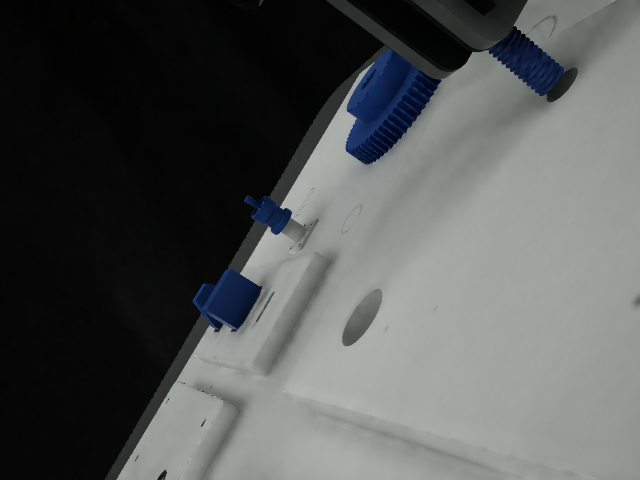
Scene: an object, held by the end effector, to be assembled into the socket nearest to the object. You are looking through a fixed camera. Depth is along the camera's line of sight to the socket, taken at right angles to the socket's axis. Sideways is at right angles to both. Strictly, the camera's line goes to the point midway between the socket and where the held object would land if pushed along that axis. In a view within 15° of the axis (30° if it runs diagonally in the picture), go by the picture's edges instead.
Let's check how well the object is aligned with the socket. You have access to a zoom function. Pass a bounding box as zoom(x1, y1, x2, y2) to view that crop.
zoom(480, 0, 610, 130)
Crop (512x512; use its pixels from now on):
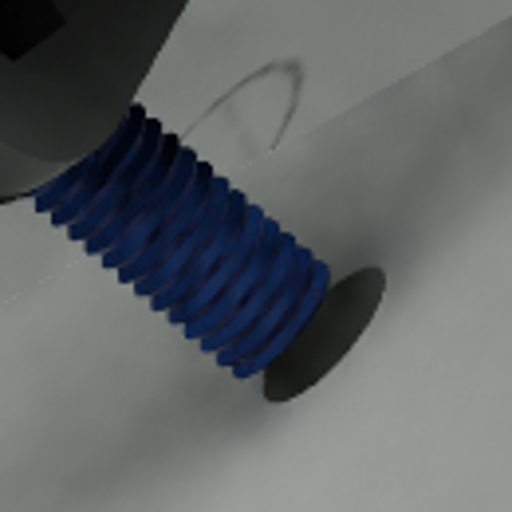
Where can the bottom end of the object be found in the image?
[281, 323]
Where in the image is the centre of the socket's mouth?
[321, 334]
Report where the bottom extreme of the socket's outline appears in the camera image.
[266, 398]
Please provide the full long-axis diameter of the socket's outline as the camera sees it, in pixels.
168
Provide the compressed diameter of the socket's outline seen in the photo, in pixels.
57
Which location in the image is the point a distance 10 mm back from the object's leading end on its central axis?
[152, 212]
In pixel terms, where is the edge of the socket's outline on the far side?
[299, 316]
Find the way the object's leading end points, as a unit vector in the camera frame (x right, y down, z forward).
[0.79, 0.58, 0.21]
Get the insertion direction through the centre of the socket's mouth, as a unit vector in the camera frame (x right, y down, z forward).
[0.81, 0.54, 0.23]
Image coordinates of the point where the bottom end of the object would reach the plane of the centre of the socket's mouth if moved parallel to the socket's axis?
[301, 338]
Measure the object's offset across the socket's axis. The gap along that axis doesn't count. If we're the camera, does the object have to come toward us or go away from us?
toward us
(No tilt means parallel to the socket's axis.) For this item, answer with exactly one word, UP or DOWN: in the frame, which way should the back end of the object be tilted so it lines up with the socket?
DOWN
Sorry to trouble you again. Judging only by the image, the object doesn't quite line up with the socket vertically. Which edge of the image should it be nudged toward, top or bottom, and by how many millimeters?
Top, 0.9 mm
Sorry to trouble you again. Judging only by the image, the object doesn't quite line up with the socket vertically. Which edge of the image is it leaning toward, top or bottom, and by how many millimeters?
Bottom, 0.9 mm
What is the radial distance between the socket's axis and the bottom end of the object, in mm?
2.2
